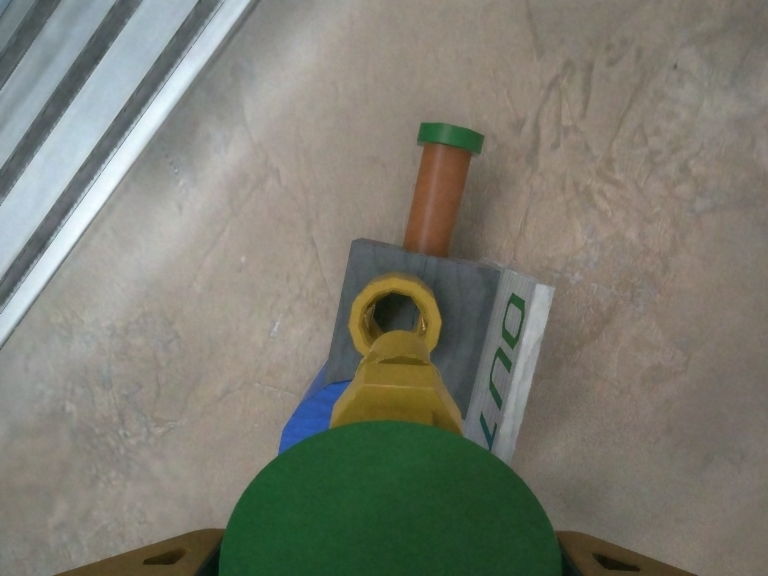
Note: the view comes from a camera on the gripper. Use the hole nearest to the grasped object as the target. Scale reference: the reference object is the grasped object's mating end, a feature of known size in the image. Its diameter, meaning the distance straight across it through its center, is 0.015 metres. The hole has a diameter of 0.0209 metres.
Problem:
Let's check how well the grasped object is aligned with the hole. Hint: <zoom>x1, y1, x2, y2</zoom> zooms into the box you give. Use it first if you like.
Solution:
<zoom>230, 250, 550, 570</zoom>
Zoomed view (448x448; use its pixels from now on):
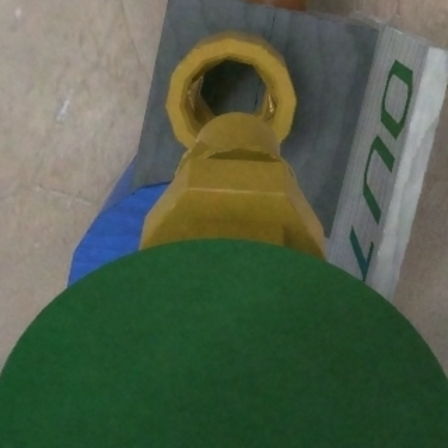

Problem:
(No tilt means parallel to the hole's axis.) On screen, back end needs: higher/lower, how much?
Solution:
Higher, 21°

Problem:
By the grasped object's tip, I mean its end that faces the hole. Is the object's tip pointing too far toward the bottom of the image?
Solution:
No

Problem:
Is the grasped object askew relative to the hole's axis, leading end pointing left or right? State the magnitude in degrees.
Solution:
0°

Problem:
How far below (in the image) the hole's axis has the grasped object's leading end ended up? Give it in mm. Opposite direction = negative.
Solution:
0
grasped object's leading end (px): x=237, y=142
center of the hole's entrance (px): x=230, y=103
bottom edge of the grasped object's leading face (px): x=237, y=175
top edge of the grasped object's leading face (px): x=237, y=108

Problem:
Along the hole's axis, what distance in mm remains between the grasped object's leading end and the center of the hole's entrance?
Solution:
Can't tell exactly from nearly end-on: roughly 20 to 38 mm. A side view would help.
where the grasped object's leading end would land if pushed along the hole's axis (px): x=240, y=105
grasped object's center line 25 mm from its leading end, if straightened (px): x=234, y=183
